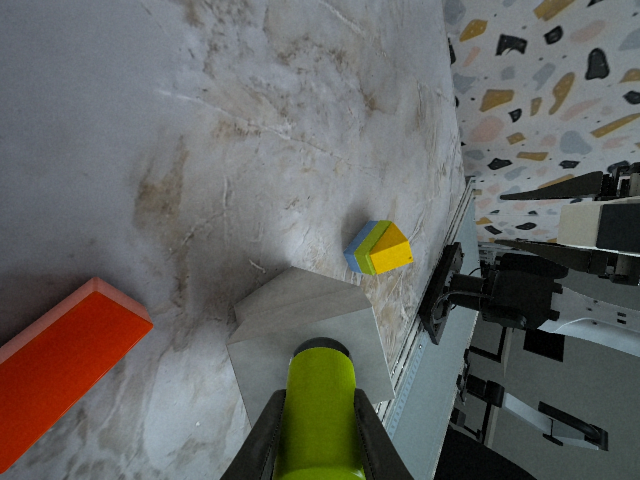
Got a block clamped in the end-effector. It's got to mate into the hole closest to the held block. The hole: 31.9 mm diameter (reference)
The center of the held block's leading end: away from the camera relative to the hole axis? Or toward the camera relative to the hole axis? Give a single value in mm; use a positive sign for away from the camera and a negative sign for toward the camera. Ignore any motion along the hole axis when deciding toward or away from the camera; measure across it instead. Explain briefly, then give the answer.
Leading end at (321, 368), hole at (321, 368)
Gap along the axis ≈ 11.1 mm
Pushed straight in, it lands at (321, 354)
Its miss has a component of 14.0 px toward the camera
Scale that way ≈ 1.96 px/mm
Offset = 14.0 / 1.96 = 7.1 mm
So: -7.1

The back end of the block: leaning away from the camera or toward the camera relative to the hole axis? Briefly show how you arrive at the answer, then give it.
If it were straight, the block would be seen about 34° from end-on
It's seen about 54° from end-on
Its back end leans 54 - 34 = 20° away from the camera, so its leading end points toward the camera
So: away

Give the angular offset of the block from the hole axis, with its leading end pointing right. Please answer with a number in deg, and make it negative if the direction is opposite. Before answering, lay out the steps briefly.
Leading end at (321, 368)
30 mm back along its center line: (320, 457)
If it were straight, that would be at (322, 431)
The difference has a component of 2.2 px left
At about 3.2 px/mm, that's 2.2 / 3.2 = 0.7 mm
Its back end leans asin(0.7 / 30) = 1° that way, so its leading end points right
So: 1
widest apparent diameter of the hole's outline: 65 px
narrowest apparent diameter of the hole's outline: 62 px
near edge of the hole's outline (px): (321, 336)
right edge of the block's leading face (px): (353, 368)
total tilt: 20°
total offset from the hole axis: 7.1 mm
